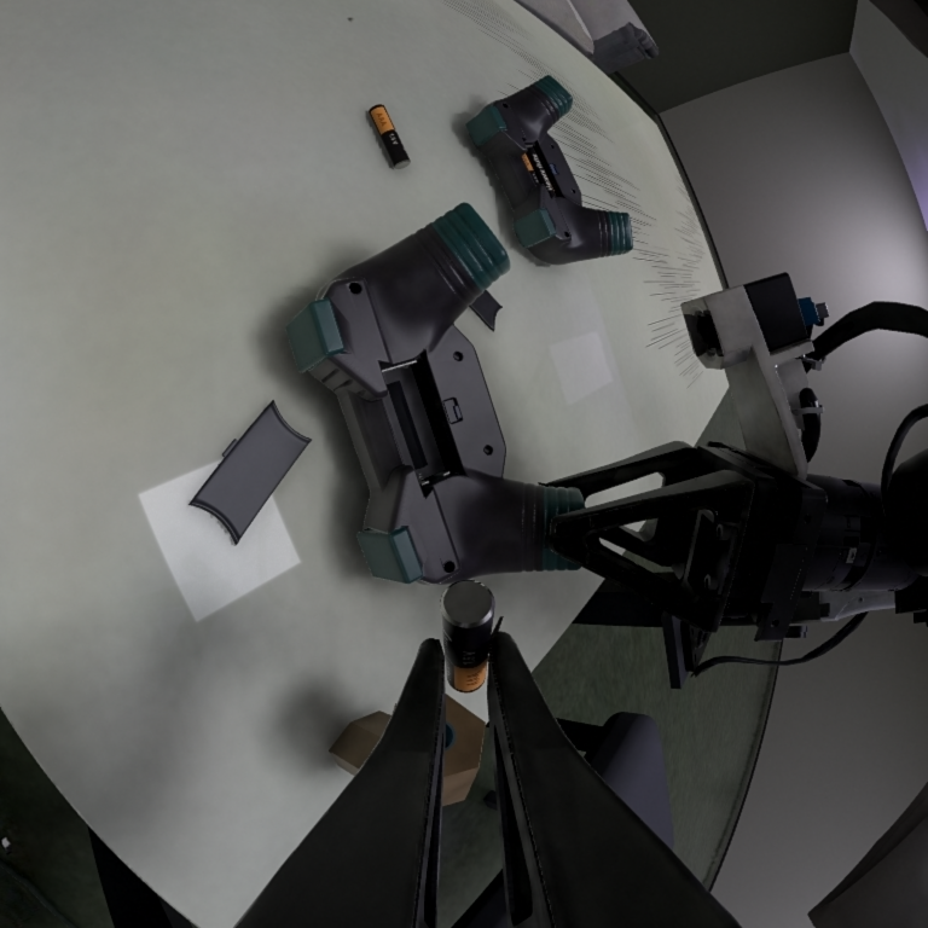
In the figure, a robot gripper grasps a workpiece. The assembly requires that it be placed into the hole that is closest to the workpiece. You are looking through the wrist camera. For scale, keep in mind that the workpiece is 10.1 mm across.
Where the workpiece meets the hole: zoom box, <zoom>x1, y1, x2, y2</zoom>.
<zoom>310, 520, 600, 810</zoom>
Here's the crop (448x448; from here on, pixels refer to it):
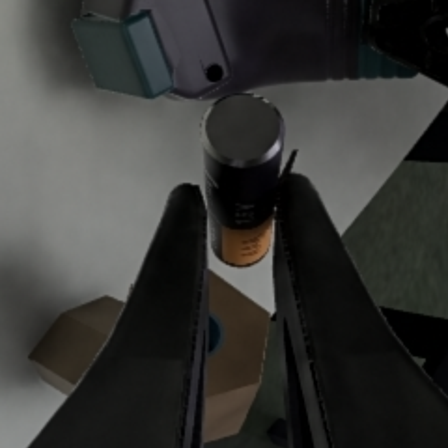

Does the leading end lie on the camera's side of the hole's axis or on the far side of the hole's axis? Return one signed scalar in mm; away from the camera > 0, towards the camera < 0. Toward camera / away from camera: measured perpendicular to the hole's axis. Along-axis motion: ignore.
3

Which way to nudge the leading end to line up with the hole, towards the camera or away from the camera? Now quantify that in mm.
3 mm towards

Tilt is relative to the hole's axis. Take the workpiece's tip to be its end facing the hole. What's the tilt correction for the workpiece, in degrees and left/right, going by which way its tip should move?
5° left

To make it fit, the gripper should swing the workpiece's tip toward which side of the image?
Left

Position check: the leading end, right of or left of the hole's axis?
Right

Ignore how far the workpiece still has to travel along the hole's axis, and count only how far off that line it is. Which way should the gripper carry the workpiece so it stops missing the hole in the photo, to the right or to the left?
It should carry it to the left.

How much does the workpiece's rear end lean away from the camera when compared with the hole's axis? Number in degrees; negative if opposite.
-18
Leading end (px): (240, 242)
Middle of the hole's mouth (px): (193, 332)
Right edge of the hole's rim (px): (219, 338)
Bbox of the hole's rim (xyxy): [166, 310, 220, 355]
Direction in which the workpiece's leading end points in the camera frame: [0.00, 0.69, 0.72]
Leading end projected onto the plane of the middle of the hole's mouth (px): (218, 325)
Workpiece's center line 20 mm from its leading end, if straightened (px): (259, 169)
